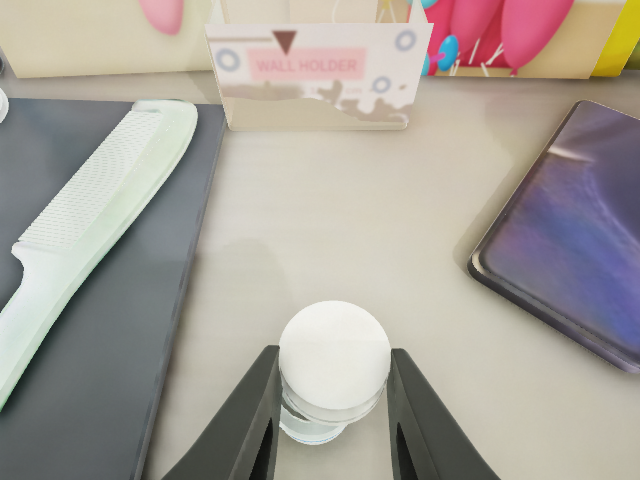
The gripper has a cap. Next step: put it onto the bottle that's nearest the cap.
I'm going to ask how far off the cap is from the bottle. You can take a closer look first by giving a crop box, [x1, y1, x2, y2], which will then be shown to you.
[230, 270, 410, 450]
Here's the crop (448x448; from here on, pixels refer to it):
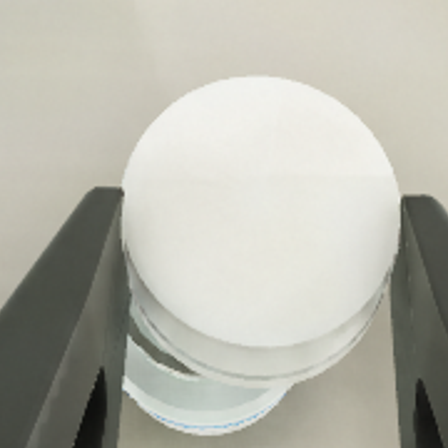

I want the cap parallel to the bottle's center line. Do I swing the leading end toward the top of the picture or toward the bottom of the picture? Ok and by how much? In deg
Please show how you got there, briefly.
Leading end at (255, 243)
10 mm back along its center line: (259, 205)
If it were straight, that would be at (259, 218)
The difference has a component of 13.6 px toward the top of the picture
At about 10.63 px/mm, that's 13.6 / 10.63 = 1.3 mm
Its rear end leans asin(1.3 / 10) = 7° that way, so its leading end points toward the bottom of the picture
Final answer: up, 7°

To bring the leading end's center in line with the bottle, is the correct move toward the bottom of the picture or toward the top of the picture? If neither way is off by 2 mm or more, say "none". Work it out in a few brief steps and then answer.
Leading end at (255, 243), bottle at (205, 271)
Gap along the axis ≈ 7.9 mm
Pushed straight on, it lands at (253, 259)
Its miss has a component of 11.6 px toward the top of the picture
Scale that way ≈ 9.37 px/mm
Offset = 11.6 / 9.37 = 1.2 mm
Final answer: none

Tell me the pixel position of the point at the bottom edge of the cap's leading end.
(259, 388)

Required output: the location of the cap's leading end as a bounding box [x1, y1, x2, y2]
[124, 124, 386, 387]

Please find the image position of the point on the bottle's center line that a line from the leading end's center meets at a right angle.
(204, 255)
